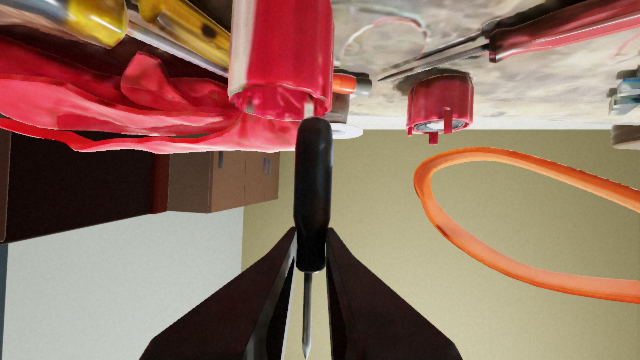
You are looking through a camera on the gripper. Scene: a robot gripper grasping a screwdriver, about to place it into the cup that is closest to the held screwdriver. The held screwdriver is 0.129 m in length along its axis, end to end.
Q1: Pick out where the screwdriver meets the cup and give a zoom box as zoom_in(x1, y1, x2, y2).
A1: zoom_in(180, 70, 460, 350)
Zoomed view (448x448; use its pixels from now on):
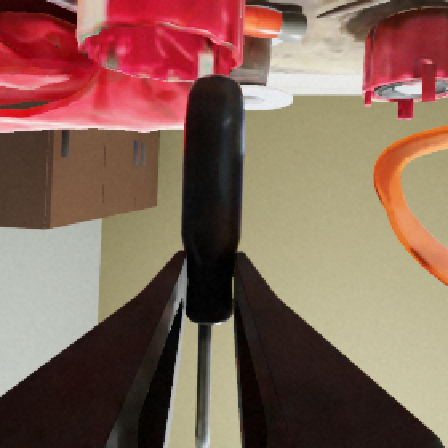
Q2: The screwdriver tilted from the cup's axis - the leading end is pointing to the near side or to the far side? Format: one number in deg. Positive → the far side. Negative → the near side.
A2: +1
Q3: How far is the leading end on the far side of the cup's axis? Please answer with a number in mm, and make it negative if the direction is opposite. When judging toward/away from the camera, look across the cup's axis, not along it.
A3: +6.7
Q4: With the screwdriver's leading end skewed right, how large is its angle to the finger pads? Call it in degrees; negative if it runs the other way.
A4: 0
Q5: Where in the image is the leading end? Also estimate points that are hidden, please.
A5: (216, 77)
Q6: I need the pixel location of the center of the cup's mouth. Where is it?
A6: (163, 58)
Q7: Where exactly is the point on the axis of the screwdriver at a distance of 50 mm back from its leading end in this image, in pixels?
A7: (212, 224)
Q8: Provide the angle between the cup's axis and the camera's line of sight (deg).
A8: 71°
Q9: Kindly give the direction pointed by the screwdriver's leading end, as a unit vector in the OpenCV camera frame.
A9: [0.03, -1.00, 0.02]
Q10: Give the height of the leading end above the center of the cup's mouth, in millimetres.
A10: 2.8 mm
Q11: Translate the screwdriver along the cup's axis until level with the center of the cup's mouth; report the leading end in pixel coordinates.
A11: (216, 69)
